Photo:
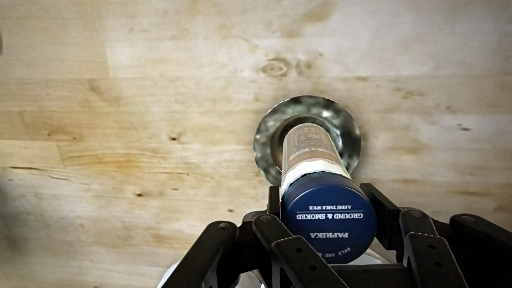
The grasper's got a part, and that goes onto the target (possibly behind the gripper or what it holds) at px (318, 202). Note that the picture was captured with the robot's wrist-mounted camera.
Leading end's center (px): (322, 213)
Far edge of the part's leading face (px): (331, 249)
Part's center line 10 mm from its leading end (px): (326, 222)
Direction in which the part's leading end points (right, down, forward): [0.04, -0.26, 0.97]
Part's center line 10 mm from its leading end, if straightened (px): (325, 223)
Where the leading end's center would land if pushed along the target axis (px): (321, 207)
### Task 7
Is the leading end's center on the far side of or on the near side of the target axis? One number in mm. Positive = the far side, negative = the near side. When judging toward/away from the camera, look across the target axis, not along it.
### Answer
3.4
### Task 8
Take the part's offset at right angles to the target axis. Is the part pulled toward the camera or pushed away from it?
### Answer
pushed
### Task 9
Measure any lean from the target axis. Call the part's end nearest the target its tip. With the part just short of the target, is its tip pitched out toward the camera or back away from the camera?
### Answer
Back away from the camera
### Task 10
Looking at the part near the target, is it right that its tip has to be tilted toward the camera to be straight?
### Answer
Yes
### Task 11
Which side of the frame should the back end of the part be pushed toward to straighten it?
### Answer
Left
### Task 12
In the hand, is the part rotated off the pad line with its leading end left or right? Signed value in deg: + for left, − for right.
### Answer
-1
